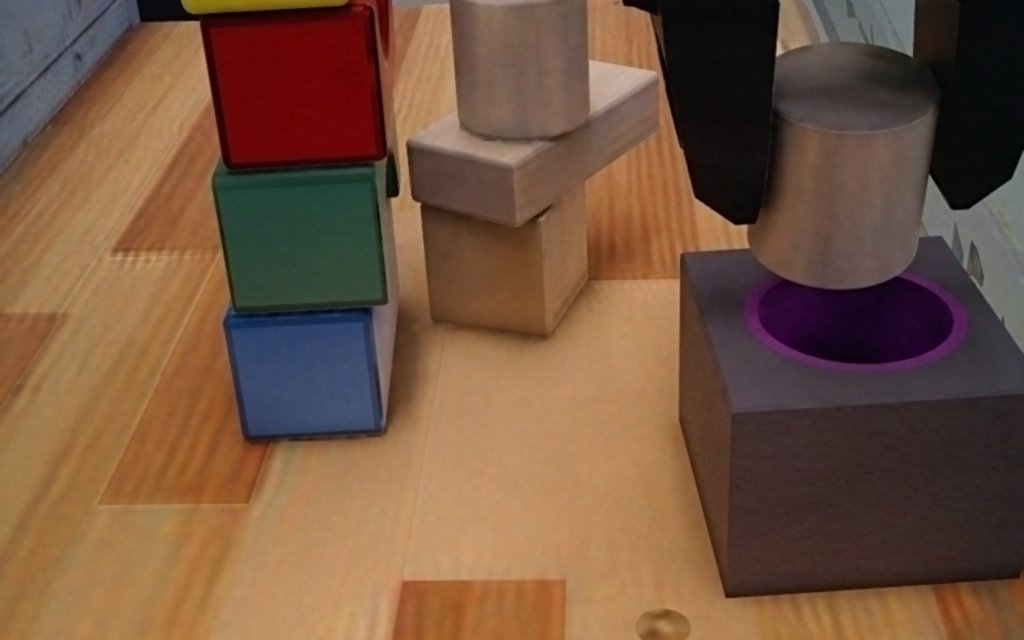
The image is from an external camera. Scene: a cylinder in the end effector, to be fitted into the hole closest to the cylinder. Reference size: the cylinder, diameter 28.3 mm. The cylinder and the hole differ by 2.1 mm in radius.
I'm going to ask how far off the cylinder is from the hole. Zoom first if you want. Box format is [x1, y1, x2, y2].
[594, 0, 1024, 430]
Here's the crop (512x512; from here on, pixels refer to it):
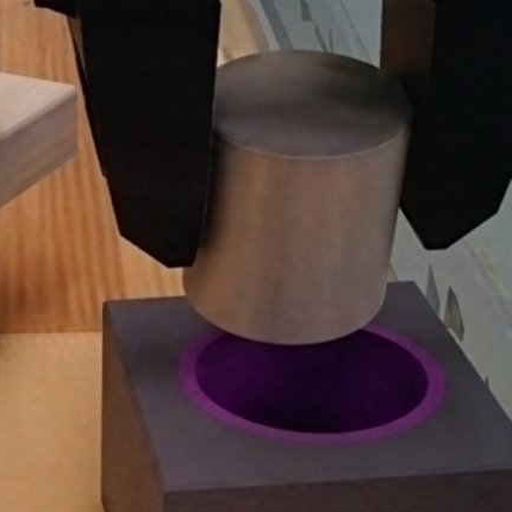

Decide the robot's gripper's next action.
Tilt the cylinder's rear end 9 deg to the far side, pivoting on its lower end. Shift the cylinder 0.0047 m right and 0.0057 m to the near side. Then push it straight in.

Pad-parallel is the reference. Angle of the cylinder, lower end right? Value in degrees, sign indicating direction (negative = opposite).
0
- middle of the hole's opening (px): (309, 373)
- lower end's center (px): (282, 286)
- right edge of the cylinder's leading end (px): (384, 294)
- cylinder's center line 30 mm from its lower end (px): (302, 101)
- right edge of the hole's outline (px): (428, 381)
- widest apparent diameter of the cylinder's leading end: 202 px
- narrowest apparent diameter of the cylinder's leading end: 115 px
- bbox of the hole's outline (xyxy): [194, 320, 428, 433]
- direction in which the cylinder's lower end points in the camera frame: [0.05, 0.78, 0.63]
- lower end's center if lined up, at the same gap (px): (315, 306)
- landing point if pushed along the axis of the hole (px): (277, 352)
